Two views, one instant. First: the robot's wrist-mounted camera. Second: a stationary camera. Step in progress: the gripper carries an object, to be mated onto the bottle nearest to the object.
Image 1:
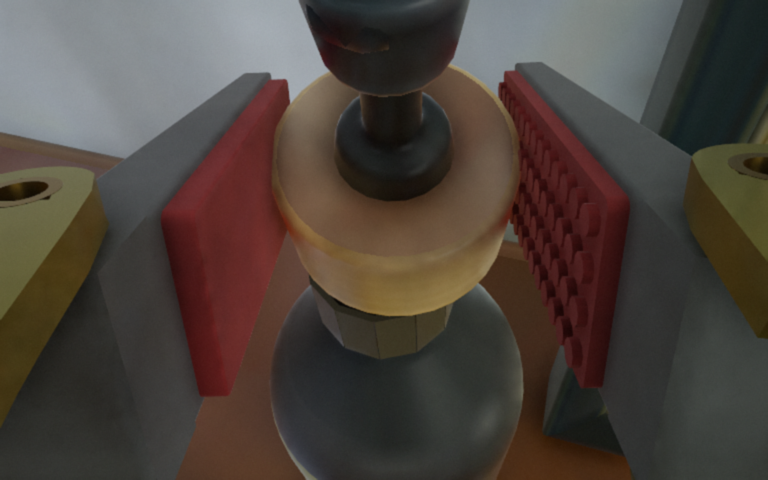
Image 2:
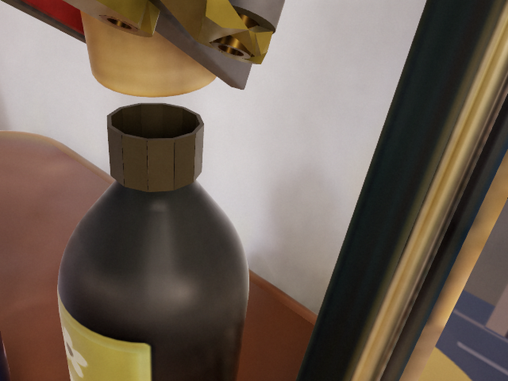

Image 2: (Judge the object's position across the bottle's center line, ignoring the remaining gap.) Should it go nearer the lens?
No
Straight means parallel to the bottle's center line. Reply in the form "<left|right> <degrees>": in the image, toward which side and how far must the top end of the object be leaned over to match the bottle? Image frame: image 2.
right 4
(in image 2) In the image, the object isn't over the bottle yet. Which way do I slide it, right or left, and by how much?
Left, 0.7 mm
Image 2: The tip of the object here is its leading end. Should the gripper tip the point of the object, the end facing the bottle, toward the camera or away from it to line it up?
Toward the camera
